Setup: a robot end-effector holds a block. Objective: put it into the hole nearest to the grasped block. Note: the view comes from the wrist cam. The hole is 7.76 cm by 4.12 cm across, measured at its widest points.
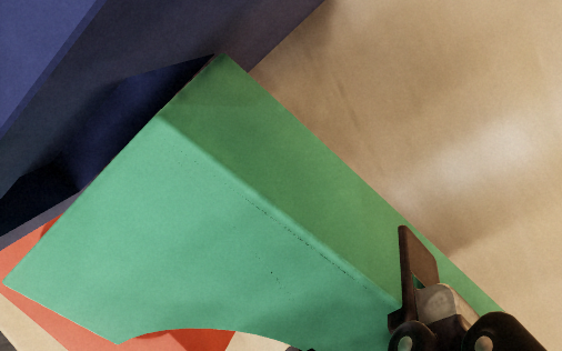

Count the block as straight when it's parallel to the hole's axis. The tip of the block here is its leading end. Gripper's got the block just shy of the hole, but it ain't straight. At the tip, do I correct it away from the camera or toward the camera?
Away
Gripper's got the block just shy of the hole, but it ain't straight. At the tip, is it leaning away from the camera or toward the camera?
Toward
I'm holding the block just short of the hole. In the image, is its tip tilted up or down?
Down
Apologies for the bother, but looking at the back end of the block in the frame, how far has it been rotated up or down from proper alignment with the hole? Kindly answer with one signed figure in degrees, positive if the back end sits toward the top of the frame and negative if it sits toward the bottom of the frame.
+10°
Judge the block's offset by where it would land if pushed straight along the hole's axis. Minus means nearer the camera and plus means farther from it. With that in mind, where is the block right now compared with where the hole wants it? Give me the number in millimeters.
-2 mm
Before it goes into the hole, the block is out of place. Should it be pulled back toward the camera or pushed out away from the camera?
Pushed out
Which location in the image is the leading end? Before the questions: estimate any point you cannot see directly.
(112, 161)
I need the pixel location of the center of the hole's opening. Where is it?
(85, 156)
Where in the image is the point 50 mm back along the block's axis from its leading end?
(255, 260)
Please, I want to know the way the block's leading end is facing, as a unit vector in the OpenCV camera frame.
[-0.67, -0.65, -0.35]
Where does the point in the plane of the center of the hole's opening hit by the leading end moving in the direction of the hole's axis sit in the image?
(97, 146)
